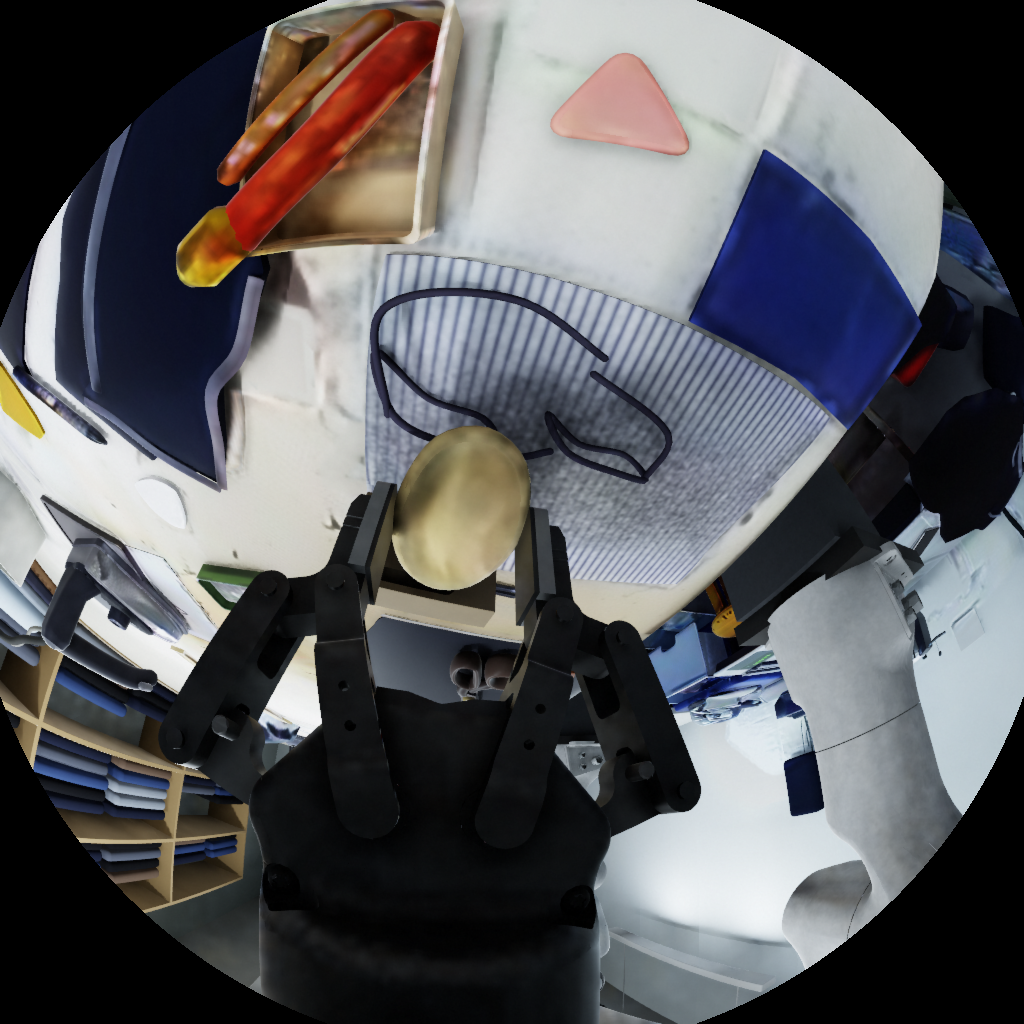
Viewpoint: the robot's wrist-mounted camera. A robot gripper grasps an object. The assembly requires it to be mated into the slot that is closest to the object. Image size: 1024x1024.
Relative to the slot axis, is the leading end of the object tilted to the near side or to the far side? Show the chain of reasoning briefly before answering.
Leading end at (435, 586)
50 mm back along its center line: (466, 496)
If it were straight, that would be at (465, 512)
The difference has a component of 15.6 px to the far side
At about 2.12 px/mm, that's 15.6 / 2.12 = 7.4 mm
Its rear end leans asin(7.4 / 50) = 9° that way, so its leading end points to the near side
Final answer: Near side

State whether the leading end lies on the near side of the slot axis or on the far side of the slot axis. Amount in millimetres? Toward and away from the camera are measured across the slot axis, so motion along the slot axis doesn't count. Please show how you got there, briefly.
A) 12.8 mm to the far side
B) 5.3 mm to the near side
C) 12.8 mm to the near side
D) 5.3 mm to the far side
Leading end at (435, 586), slot at (413, 580)
Gap along the axis ≈ 10.2 mm
Pushed straight in, it lands at (431, 597)
Its miss has a component of 10.0 px to the near side
Scale that way ≈ 1.88 px/mm
Offset = 10.0 / 1.88 = 5.3 mm
Final answer: B
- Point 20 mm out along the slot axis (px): (420, 556)
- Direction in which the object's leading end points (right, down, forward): [-0.34, 0.74, 0.58]
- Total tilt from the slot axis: 9°
